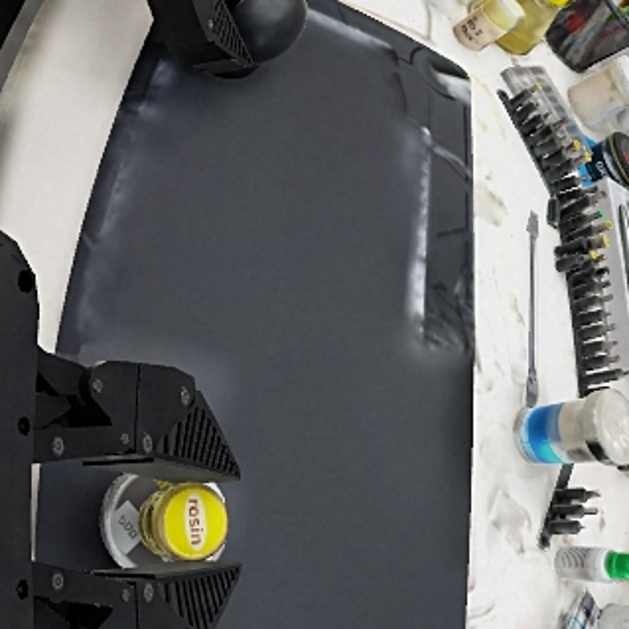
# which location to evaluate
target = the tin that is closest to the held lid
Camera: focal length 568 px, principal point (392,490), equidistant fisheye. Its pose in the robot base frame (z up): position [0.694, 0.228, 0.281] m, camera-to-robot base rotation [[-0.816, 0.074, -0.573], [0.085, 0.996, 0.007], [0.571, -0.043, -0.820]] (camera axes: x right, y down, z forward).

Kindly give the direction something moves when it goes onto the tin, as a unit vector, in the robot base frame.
[0.00, 0.00, -1.00]

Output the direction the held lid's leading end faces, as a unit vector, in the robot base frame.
[0.11, 0.01, -0.99]

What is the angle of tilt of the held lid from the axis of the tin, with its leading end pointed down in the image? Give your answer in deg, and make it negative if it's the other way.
1

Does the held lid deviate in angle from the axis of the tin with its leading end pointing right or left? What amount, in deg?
6° left

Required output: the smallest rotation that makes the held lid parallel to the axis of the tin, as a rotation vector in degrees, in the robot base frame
[-1, 6, 0]
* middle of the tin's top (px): (175,523)
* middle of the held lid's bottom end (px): (187,522)
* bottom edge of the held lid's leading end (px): (188,560)
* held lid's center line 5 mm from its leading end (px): (192,521)
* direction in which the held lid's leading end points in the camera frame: [-0.65, 0.06, 0.75]
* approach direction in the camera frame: [-0.57, 0.04, 0.82]
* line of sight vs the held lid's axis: 20°
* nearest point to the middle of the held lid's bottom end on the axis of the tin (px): (188,523)
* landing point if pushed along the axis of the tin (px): (175,521)
